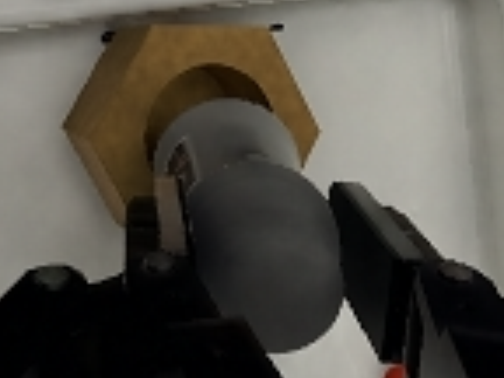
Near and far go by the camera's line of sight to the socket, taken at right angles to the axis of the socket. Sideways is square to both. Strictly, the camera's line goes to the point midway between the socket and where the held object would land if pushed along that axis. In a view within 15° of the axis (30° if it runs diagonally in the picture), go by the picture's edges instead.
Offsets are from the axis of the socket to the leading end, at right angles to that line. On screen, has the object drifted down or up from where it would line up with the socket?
Down

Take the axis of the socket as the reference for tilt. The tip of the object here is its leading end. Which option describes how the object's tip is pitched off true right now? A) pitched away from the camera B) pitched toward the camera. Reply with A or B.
A

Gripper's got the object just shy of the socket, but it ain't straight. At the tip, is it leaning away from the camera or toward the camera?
Away

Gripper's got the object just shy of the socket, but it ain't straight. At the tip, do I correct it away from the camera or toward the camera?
Toward

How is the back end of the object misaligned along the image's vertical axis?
Tilted down

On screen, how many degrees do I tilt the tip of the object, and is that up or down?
17°, down

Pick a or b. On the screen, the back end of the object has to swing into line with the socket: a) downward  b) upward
b
